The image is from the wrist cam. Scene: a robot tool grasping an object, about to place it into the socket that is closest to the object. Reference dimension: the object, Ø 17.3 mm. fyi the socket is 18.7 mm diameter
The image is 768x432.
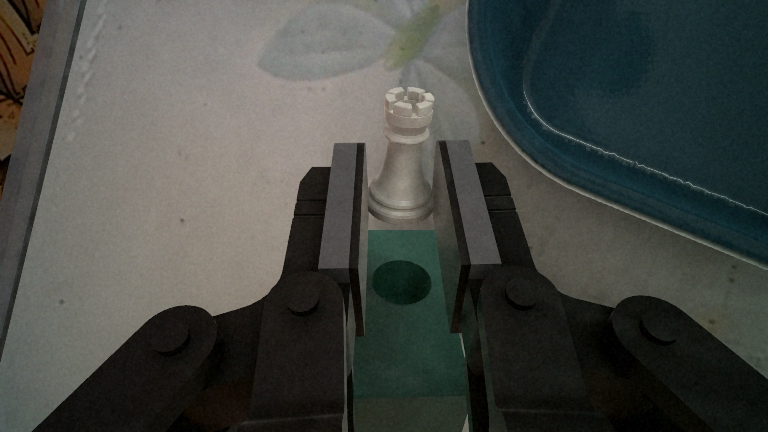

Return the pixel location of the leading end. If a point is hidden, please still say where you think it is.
(399, 204)
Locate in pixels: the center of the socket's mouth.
(401, 281)
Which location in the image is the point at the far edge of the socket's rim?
(403, 260)
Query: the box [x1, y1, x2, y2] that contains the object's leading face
[364, 185, 433, 227]
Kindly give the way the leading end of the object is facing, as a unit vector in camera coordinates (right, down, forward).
[-0.06, 0.78, 0.63]
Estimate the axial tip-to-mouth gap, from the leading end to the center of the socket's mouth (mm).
35 mm
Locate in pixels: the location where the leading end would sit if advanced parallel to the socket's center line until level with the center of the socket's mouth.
(391, 298)
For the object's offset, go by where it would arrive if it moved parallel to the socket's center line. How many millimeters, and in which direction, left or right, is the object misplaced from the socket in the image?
3 mm, left
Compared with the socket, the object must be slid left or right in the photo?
Right
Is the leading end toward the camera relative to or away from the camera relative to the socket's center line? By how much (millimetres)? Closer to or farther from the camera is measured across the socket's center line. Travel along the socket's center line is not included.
Toward, 7 mm
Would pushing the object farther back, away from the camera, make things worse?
No
